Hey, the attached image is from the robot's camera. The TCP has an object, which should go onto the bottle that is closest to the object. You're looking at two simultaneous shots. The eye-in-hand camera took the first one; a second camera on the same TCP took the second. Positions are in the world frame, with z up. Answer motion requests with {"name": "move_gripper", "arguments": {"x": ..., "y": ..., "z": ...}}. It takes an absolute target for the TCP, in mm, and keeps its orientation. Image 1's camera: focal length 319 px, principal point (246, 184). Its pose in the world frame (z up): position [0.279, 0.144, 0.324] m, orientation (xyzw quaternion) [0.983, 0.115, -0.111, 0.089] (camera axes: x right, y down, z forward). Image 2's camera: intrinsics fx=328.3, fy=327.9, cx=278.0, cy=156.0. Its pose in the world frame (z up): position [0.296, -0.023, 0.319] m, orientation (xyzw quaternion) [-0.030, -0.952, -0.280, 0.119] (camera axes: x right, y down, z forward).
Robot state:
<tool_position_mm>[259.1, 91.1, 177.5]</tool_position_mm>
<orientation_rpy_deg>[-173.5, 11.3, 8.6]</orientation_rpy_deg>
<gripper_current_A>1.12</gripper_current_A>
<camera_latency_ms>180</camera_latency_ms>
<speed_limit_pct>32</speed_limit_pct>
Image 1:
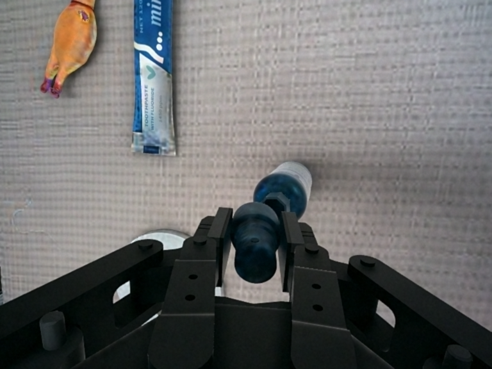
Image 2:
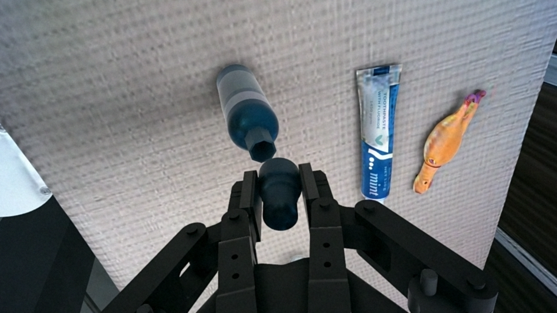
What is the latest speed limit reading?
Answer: 32%
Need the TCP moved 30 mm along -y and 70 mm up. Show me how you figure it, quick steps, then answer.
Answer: Now at [259.1, 91.1, 177.5]
Move by [0.0, -30.0, 70.0]
x: 259.1 + 0.0 = 259.1
y: 91.1 - 30.0 = 61.1
z: 177.5 + 70.0 = 247.5
Final answer: {"name": "move_gripper", "arguments": {"x": 259.1, "y": 61.1, "z": 247.5}}
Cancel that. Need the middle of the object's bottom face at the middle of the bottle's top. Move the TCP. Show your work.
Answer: Now at [259.1, 91.1, 177.5]
Move by [4.0, 0.4, -29.1]
x: 259.1 + 4.0 = 263.1
y: 91.1 + 0.4 = 91.5
z: 177.5 - 29.1 = 148.4
Final answer: {"name": "move_gripper", "arguments": {"x": 263.1, "y": 91.5, "z": 148.4}}
